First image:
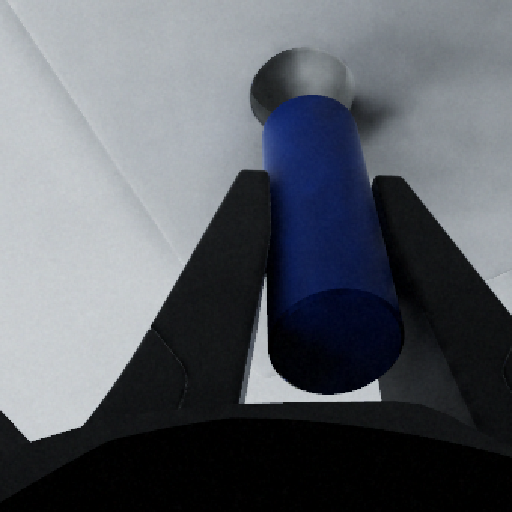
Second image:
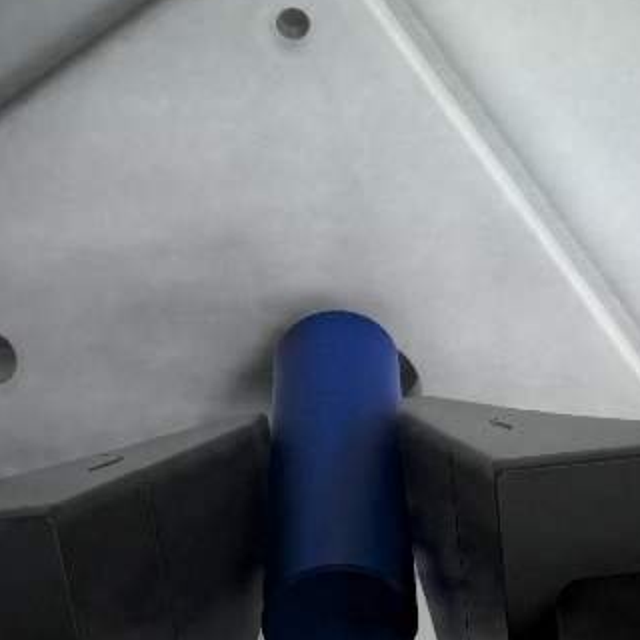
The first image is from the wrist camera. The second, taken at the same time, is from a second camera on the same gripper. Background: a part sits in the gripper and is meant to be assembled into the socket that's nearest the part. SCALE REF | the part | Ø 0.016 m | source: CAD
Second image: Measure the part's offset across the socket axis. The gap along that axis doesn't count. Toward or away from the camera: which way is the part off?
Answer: Toward the camera
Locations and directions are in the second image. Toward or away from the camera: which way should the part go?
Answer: Away from the camera
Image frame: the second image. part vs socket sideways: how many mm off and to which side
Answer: 2.8 mm, left
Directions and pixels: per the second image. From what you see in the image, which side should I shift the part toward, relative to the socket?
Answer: The right
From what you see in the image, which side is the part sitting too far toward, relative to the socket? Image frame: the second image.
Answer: The left
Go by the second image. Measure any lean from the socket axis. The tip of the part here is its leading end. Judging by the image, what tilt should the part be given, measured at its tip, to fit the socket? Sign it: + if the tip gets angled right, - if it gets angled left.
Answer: 4°
